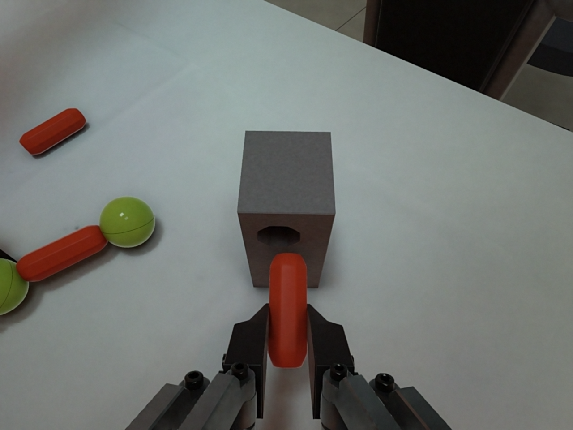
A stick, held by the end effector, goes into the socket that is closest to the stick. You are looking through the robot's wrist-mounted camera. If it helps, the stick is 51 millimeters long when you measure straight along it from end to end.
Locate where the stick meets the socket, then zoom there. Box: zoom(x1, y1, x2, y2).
zoom(170, 190, 410, 430)
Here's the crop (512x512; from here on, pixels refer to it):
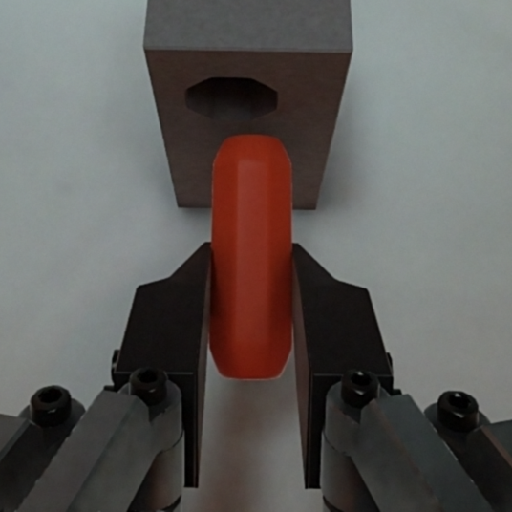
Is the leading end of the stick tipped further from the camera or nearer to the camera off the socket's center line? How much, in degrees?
Nearer, 12°
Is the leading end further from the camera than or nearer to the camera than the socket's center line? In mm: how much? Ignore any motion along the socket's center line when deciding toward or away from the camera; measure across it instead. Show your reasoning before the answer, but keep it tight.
Leading end at [252, 139], socket at [231, 100]
Gap along the axis ≈ 7.1 mm
Pushed straight in, it lands at [252, 112]
Its miss has a component of 11.6 px further from the camera
Scale that way ≈ 1.96 px/mm
Offset = 11.6 / 1.96 = 5.9 mm
So: Further, 5.9 mm
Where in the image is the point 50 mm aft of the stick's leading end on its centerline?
[250, 373]
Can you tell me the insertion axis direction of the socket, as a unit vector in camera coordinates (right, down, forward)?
[0.02, -0.86, 0.51]
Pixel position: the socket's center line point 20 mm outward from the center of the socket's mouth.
[228, 182]
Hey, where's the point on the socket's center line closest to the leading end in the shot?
[230, 128]
